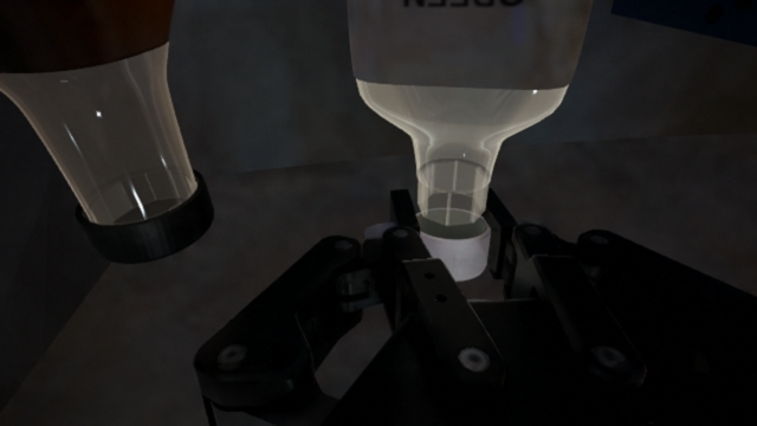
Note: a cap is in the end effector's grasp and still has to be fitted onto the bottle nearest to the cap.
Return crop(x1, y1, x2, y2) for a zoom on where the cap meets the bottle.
crop(400, 170, 520, 290)
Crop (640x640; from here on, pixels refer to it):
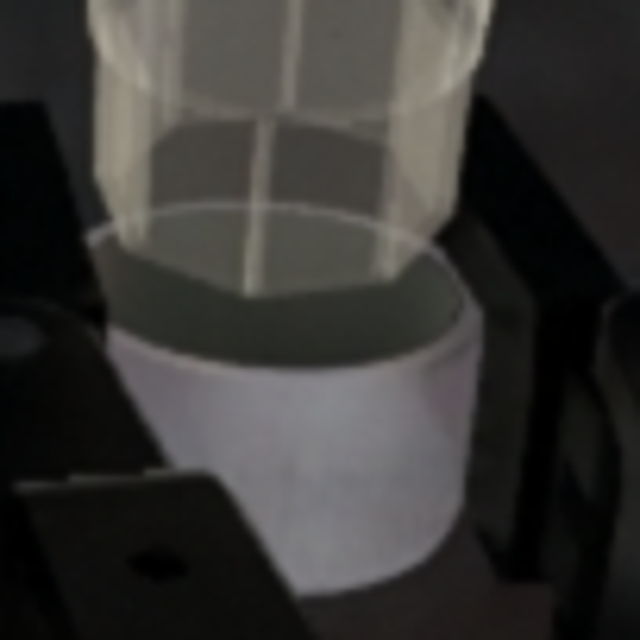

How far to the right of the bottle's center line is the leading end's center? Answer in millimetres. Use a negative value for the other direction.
0.3

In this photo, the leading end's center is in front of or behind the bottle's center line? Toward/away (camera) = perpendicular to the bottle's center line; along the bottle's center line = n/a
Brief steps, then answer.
Leading end at (267, 282), bottle at (270, 194)
Gap along the axis ≈ 5.6 mm
Pushed straight on, it lands at (272, 217)
Its miss has a component of 22.4 px toward the viewer
Scale that way ≈ 7.95 px/mm
Offset = 22.4 / 7.95 = 2.8 mm
Final answer: in front

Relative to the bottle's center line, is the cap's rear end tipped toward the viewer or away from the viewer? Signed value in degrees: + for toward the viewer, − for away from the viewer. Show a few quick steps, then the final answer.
Leading end at (267, 282)
10 mm back along its center line: (257, 407)
If it were straight, that would be at (257, 393)
The difference has a component of 16.6 px toward the viewer
At about 8.6 px/mm, that's 16.6 / 8.6 = 1.9 mm
Its rear end leans asin(1.9 / 10) = 11° that way, so its leading end points away from the viewer
Final answer: 11

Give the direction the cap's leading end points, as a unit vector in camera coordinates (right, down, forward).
[0.00, -0.92, -0.40]
